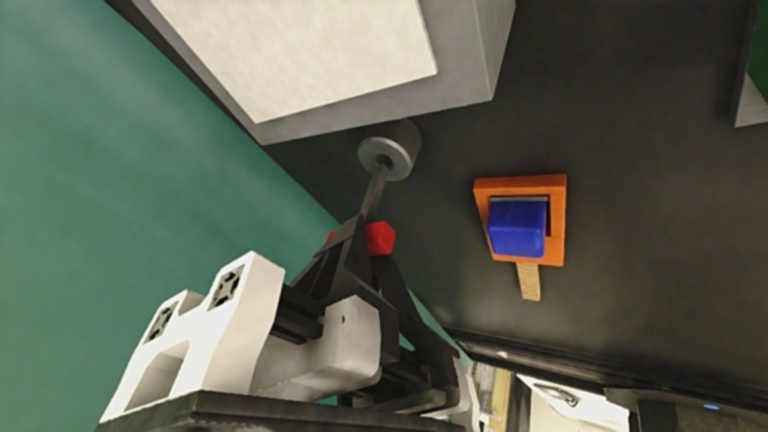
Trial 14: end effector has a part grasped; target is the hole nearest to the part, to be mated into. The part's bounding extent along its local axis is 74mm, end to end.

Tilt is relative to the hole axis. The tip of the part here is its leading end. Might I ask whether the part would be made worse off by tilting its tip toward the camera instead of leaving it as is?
No
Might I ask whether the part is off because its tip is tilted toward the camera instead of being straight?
No
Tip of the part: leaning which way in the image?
Left
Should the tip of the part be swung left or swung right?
It should be swung right.
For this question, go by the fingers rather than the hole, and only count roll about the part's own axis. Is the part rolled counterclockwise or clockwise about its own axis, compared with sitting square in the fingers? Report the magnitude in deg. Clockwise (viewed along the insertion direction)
Hard to tell from this view: somewhere between 23° clockwise and 10° counterclockwise. A closer look or another angle would help.
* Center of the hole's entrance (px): (383, 162)
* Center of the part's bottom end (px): (382, 167)
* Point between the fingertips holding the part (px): (363, 229)
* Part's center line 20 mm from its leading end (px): (376, 187)
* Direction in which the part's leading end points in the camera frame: [0.22, -0.79, 0.57]
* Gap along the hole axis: 5 mm
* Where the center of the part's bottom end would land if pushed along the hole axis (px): (384, 163)
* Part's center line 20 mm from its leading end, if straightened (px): (372, 187)
